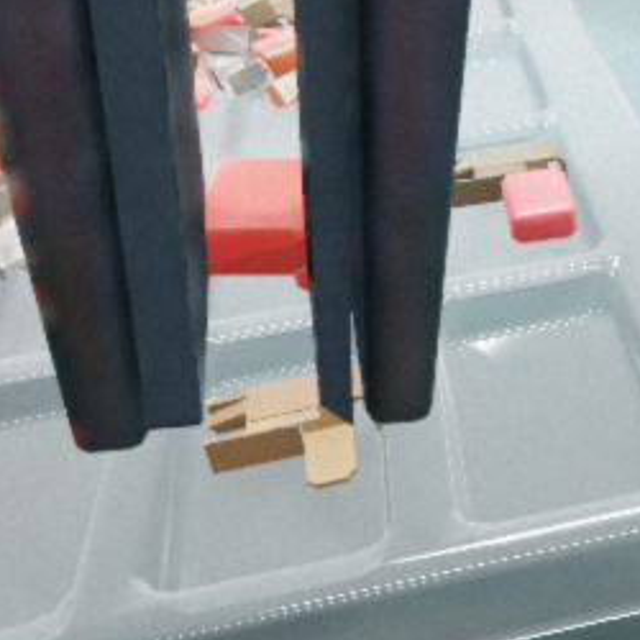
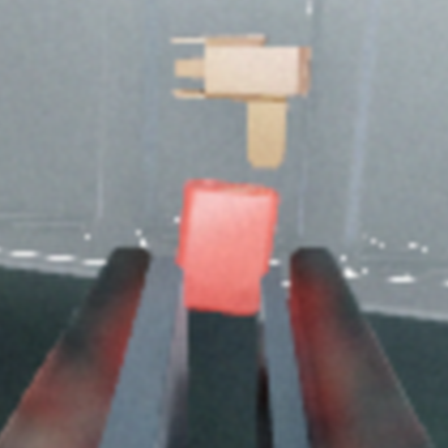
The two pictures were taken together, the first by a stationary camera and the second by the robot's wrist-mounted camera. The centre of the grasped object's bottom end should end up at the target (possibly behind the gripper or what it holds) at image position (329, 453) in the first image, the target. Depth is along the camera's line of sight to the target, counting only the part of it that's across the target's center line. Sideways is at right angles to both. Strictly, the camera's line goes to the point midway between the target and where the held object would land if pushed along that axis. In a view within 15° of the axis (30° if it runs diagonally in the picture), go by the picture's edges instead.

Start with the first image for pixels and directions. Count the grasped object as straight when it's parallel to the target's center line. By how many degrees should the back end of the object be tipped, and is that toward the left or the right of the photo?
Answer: 10°, toward the left.
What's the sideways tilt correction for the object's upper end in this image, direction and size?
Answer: Left, 10°
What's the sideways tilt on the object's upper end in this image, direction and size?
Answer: Right, 10°
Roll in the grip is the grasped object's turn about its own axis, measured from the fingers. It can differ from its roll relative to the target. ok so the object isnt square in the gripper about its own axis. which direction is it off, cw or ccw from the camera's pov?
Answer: cw
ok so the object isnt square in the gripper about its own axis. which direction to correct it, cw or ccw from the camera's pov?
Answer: ccw
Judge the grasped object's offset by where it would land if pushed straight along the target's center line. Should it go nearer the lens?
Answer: No
